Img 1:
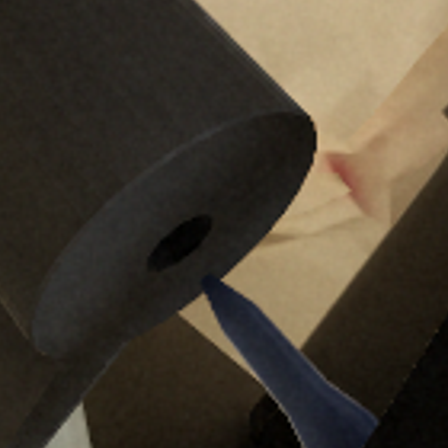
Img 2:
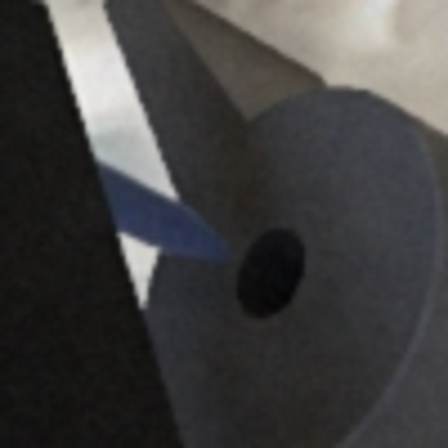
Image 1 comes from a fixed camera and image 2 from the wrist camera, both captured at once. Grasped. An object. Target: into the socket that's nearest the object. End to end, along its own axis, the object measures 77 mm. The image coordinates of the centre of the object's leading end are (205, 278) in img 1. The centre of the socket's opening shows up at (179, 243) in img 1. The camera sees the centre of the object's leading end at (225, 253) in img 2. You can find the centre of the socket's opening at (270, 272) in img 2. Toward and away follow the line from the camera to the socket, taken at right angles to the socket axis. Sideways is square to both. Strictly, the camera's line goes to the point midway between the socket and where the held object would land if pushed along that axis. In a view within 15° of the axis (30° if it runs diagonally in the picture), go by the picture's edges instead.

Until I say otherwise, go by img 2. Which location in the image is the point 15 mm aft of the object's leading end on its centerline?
(123, 204)
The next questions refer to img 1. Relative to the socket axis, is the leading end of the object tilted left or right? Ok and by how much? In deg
0°
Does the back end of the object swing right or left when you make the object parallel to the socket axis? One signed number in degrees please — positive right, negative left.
0
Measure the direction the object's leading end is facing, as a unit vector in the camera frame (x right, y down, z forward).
[-0.58, -0.71, 0.41]
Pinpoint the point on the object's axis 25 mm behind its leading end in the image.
(327, 422)
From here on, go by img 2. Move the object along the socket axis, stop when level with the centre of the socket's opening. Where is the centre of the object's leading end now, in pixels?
(261, 272)
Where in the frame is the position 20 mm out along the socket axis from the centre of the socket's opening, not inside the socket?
(138, 203)
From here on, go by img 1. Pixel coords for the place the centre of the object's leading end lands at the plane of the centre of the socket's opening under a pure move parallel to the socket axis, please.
(180, 248)
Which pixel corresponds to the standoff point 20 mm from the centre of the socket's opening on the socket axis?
(272, 354)
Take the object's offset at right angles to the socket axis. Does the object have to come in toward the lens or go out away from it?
in
